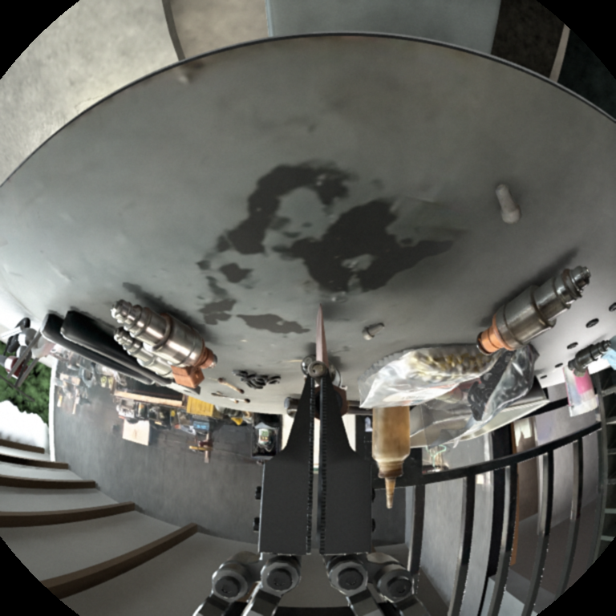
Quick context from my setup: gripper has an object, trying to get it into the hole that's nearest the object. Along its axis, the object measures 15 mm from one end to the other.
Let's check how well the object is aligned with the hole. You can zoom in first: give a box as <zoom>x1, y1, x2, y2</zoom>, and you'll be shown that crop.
<zoom>270, 330, 370, 430</zoom>
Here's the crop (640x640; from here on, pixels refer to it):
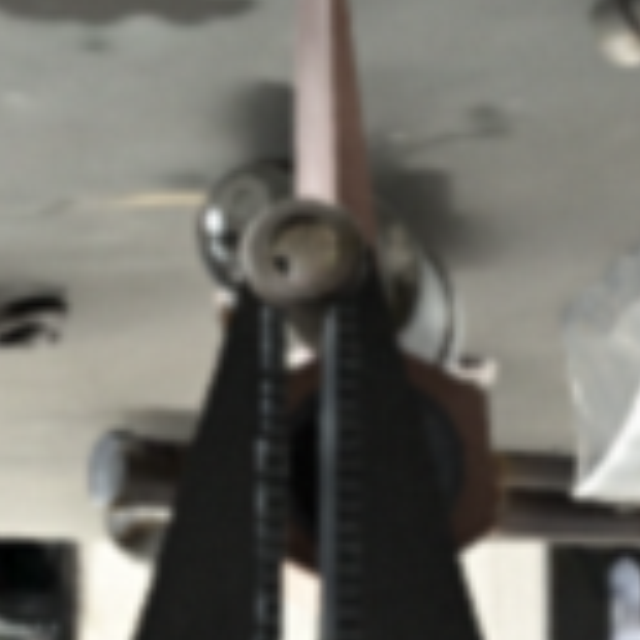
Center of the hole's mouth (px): (369,465)
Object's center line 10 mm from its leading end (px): (311,278)
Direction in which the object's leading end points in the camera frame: [0.12, 0.53, 0.84]

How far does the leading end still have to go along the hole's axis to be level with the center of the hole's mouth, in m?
Unclear from nearly end-on: roughly 0.000 to 0.009 m. A side view would settle it.
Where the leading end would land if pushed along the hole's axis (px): (323,334)

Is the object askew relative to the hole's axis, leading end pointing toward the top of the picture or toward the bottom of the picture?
Down

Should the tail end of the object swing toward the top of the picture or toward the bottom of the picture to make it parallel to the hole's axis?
Down

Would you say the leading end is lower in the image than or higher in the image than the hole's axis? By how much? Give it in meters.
0.008 m higher

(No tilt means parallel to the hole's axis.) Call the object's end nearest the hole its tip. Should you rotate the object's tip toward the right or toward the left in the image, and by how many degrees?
Toward the left, 12°
